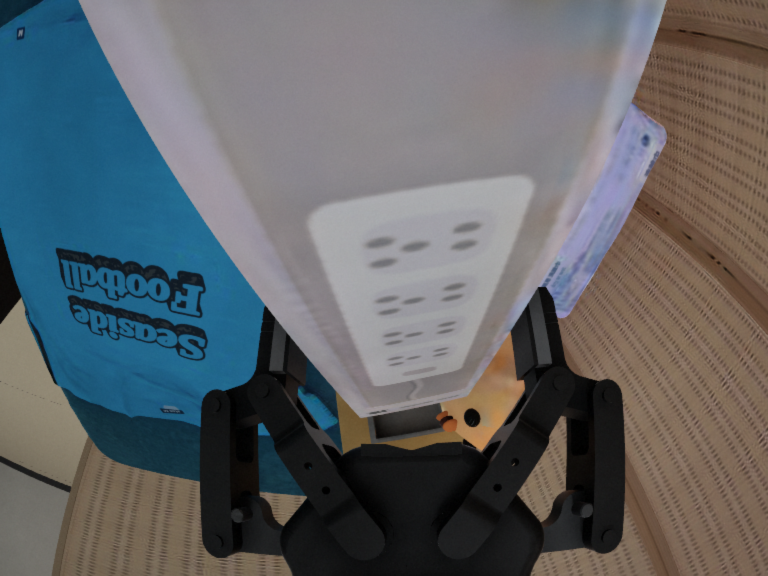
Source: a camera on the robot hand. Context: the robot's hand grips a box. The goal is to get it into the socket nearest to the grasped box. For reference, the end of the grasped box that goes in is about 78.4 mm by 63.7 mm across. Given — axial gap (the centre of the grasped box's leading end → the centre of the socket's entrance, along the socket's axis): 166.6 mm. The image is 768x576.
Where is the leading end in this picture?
(405,366)
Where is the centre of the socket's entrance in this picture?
(405,406)
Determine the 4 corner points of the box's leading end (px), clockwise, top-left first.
(347,337), (447,318), (467,396), (360,418)
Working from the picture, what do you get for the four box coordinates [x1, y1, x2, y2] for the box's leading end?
[347, 318, 467, 418]
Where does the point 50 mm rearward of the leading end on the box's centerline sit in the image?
(404,343)
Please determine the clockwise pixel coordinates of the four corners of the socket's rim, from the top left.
(368,385), (433,374), (444,427), (375,438)
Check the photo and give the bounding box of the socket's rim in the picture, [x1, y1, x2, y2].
[368, 374, 444, 438]
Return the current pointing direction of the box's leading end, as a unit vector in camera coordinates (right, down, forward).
[0.07, 0.49, 0.87]
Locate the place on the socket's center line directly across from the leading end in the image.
(404,370)
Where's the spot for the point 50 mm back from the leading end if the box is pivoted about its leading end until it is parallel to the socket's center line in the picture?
(405,344)
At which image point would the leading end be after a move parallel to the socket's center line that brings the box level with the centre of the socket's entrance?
(406,404)
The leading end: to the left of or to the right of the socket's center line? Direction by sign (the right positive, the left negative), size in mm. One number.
+0.9
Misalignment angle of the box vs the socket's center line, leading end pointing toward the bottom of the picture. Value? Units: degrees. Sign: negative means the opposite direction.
+1
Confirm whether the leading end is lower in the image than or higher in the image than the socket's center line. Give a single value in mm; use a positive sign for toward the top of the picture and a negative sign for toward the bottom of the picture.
+2.7
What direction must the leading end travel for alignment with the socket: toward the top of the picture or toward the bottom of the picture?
down
